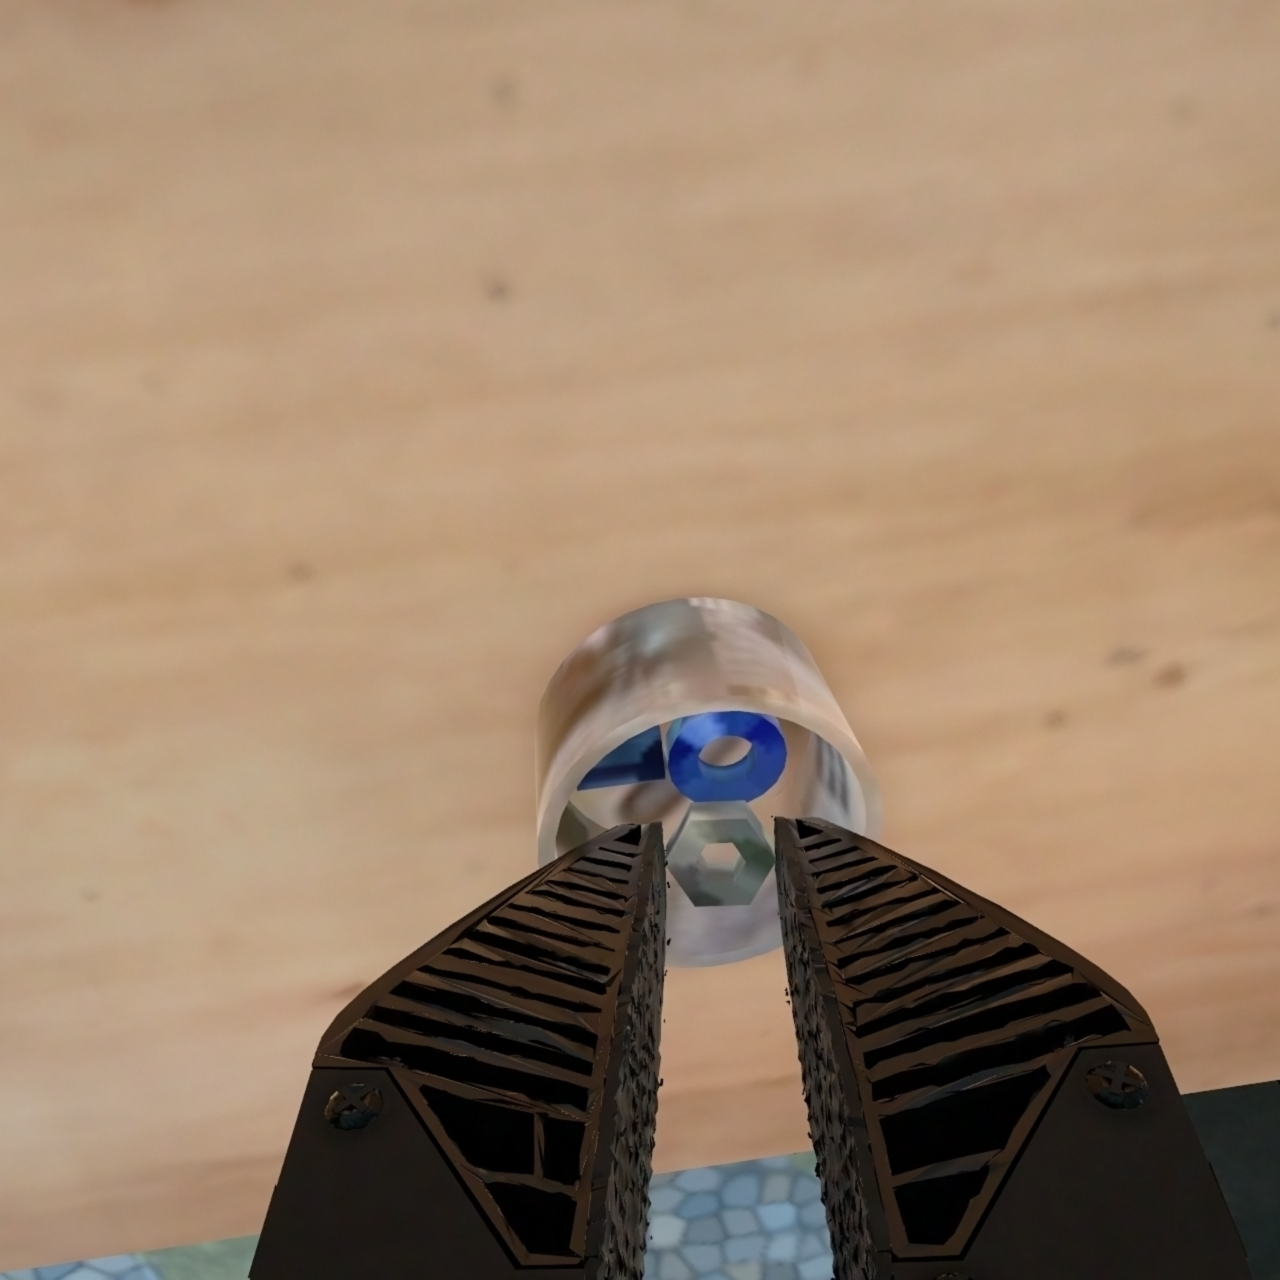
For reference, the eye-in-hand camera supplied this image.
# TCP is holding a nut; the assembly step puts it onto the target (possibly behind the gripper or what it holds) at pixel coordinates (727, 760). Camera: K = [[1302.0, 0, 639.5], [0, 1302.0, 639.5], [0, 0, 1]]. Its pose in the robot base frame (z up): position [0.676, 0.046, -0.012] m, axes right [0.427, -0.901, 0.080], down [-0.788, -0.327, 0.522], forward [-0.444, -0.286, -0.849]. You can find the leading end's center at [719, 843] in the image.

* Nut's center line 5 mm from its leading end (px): [720, 863]
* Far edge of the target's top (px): [737, 806]
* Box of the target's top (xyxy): [667, 711, 786, 807]
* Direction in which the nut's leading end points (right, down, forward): [0.04, -0.31, 0.95]
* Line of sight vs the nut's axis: 26.7°
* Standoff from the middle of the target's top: 0.017 m
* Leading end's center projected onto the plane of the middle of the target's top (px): [702, 758]
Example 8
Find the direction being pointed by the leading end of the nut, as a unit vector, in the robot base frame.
[-0.17, -0.21, -0.96]
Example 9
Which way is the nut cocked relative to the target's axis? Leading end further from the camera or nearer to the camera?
Further
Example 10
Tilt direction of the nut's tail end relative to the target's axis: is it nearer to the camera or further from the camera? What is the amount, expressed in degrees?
Nearer, 14.9°
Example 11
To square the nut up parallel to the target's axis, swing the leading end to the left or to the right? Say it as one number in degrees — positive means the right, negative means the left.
-3.8
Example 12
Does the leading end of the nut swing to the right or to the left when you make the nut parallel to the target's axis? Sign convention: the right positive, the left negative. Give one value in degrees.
-3.8
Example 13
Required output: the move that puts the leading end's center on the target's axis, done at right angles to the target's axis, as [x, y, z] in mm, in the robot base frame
[1.0, -3.2, 0.0]
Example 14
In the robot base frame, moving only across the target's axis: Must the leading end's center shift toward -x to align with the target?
No
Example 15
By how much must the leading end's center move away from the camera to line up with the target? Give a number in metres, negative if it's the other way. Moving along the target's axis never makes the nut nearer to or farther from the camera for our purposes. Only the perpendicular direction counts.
0.001
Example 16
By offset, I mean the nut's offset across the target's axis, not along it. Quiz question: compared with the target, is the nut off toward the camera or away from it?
Toward it
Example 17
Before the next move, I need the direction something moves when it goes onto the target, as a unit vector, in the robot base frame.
[0.00, 0.00, -1.00]
